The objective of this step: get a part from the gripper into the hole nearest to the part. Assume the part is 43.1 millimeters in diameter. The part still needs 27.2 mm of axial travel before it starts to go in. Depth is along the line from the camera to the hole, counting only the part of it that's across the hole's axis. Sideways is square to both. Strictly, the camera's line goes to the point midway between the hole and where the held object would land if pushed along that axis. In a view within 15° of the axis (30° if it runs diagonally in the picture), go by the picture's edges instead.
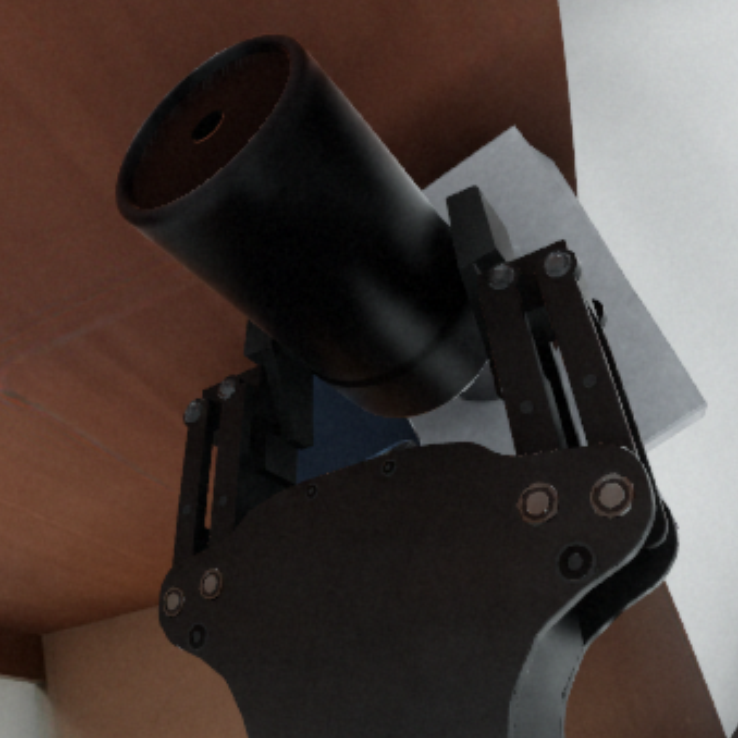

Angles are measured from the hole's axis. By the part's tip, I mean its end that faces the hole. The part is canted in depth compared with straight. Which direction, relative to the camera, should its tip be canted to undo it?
Away from the camera

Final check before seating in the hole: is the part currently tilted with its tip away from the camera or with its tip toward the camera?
It is tilted with its tip 13° toward the camera.

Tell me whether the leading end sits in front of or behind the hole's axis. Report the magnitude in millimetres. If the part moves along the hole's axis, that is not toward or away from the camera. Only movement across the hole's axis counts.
Behind, 2.2 mm

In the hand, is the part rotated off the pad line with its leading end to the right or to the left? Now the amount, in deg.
Left, 1°

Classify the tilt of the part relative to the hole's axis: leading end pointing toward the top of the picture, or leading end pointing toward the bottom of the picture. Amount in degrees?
Down, 11°

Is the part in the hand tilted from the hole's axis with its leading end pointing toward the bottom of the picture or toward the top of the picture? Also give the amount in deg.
Down, 11°
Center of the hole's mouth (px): (482, 319)
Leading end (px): (414, 332)
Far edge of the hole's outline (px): (419, 282)
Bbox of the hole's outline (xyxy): [406, 241, 563, 401]
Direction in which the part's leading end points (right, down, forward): [0.48, 0.43, 0.76]
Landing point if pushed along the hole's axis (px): (453, 352)
